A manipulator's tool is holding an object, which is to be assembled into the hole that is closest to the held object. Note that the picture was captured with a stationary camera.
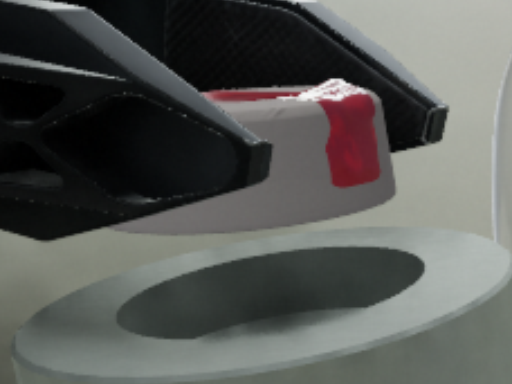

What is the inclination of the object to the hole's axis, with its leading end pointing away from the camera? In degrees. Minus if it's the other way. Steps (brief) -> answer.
If it were straight, the object would be seen about 79° from end-on
It's seen about 80° from end-on
Its tail end leans 80 - 79 = 1° away from the camera, so its leading end points toward the camera
=> -1
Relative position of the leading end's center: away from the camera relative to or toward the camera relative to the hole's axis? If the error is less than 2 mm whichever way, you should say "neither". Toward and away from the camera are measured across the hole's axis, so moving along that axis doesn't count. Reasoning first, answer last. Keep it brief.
Leading end at [250, 204], hole at [274, 287]
Gap along the axis ≈ 10.8 mm
Pushed straight in, it lands at [263, 278]
Its miss has a component of 10.7 px away from the camera
Scale that way ≈ 1.8 px/mm
Offset = 10.7 / 1.8 = 5.9 mm
=> away
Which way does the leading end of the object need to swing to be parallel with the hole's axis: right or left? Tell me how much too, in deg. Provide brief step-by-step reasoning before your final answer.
Leading end at [250, 204]
10 mm back along its center line: [243, 132]
If it were straight, that would be at [239, 133]
The difference has a component of 4.5 px right
At about 7.57 px/mm, that's 4.5 / 7.57 = 0.6 mm
Its tail end leans asin(0.6 / 10) = 3° that way, so its leading end points left
=> 3° right
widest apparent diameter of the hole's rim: 313 px
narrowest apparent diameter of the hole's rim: 78 px
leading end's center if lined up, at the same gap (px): [262, 210]
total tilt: 4°
